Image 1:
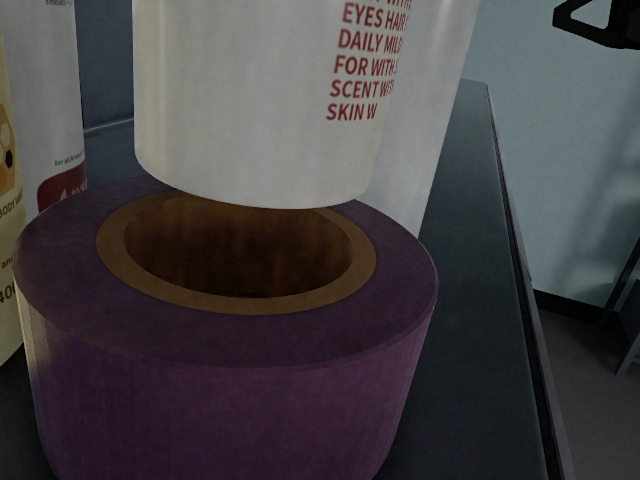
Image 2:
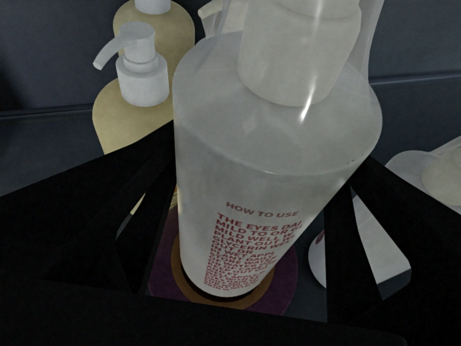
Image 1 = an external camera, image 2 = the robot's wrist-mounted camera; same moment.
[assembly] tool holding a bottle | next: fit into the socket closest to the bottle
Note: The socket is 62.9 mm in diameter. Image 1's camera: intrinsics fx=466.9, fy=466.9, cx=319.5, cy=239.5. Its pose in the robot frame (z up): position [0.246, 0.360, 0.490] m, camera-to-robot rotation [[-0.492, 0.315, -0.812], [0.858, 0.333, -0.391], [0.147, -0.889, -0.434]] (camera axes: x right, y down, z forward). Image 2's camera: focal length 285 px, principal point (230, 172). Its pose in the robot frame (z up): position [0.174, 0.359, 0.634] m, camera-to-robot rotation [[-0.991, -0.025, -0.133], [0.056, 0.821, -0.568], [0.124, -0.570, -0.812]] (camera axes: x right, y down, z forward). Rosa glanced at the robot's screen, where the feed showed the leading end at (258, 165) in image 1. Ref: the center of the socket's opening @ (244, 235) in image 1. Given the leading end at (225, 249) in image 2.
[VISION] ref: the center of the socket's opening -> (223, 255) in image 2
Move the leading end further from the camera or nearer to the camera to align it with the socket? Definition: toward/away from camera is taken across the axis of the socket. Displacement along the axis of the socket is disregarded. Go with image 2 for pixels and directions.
Further

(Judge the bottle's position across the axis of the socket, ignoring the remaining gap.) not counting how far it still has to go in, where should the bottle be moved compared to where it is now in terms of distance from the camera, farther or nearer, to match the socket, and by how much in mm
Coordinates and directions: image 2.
farther, 3.7 mm

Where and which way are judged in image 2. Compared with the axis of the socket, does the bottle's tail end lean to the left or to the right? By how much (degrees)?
0°

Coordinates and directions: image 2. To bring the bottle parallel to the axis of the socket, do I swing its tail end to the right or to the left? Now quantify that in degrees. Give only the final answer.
0°

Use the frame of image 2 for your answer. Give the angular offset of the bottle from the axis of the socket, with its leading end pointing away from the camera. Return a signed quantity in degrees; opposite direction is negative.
0

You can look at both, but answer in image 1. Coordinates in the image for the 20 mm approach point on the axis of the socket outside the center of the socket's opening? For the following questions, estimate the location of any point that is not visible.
(249, 167)

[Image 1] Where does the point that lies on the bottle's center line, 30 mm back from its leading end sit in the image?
(271, 40)

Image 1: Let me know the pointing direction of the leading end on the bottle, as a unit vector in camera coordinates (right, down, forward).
[-0.16, 0.89, 0.43]

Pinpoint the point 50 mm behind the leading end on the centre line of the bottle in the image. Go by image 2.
(236, 216)

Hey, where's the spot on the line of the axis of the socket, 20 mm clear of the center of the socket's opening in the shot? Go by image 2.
(227, 245)

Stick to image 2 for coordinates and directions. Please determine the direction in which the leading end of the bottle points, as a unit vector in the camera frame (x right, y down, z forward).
[-0.13, 0.56, 0.82]

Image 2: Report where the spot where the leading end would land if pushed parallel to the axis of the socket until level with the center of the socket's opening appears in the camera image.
(222, 260)

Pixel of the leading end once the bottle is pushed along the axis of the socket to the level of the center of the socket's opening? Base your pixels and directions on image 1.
(251, 240)
